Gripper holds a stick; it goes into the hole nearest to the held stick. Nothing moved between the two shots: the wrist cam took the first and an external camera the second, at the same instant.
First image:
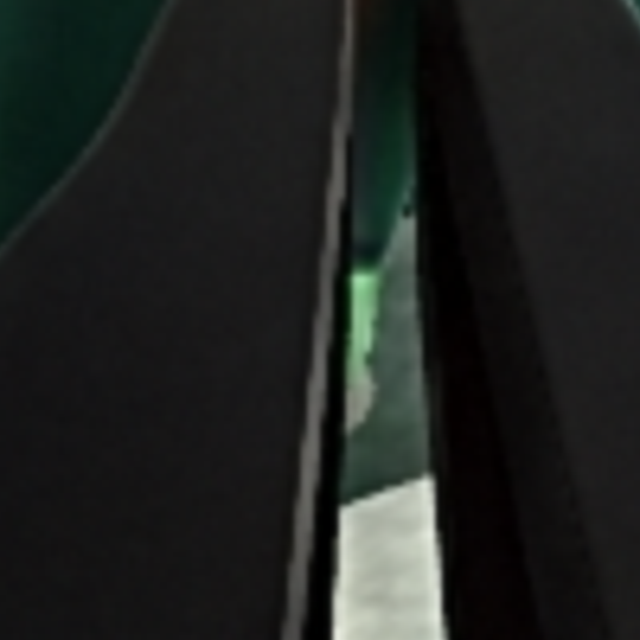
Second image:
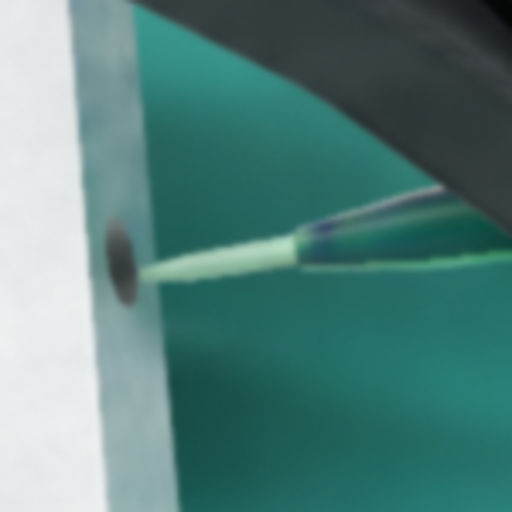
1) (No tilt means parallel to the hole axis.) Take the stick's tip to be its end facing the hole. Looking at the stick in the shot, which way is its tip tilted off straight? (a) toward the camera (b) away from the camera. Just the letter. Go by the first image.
a
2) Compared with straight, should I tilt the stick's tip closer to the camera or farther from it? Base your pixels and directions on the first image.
Farther from the camera.
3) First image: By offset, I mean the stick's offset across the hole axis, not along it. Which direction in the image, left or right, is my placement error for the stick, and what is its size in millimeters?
Right, 2 mm
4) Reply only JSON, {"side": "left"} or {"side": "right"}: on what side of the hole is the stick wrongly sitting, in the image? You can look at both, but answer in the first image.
{"side": "right"}
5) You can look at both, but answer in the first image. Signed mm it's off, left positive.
-2 mm
